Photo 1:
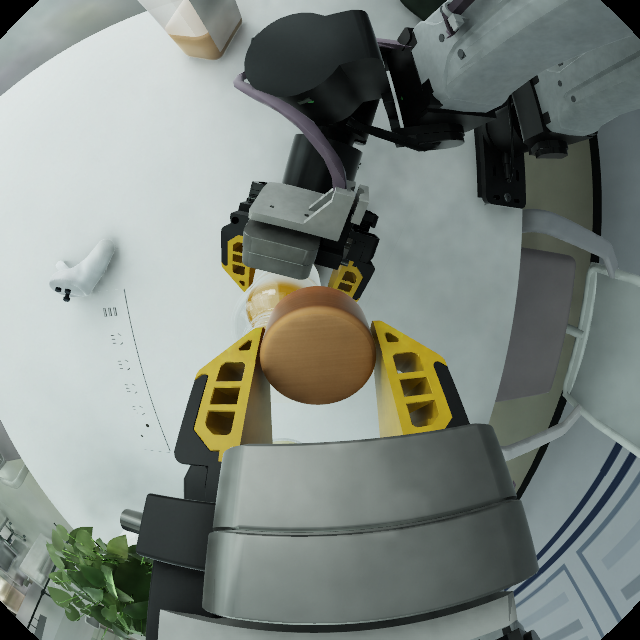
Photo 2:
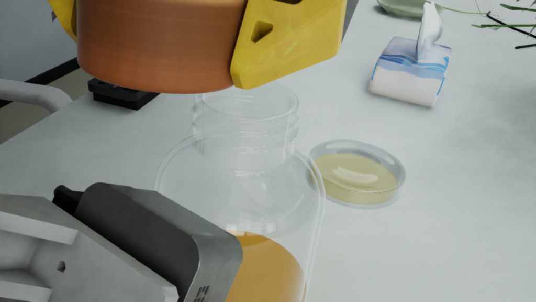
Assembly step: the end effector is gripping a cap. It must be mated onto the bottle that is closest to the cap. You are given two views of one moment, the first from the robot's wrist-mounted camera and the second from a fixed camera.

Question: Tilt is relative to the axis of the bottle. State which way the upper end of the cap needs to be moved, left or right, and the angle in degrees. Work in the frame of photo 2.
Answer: Left, 4 degrees
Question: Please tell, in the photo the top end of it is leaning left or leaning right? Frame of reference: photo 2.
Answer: right
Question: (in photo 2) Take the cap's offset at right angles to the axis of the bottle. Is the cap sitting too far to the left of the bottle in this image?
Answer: Yes
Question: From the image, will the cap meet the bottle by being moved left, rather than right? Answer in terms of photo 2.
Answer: No
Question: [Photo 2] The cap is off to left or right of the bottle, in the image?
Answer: Left
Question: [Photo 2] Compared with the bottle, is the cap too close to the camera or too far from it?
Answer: Too close
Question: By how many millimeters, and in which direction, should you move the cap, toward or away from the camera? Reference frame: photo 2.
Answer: 2.9 mm away from the camera
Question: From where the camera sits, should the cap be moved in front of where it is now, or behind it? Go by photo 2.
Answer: behind
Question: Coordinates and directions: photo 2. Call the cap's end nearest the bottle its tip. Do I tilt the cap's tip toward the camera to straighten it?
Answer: No.
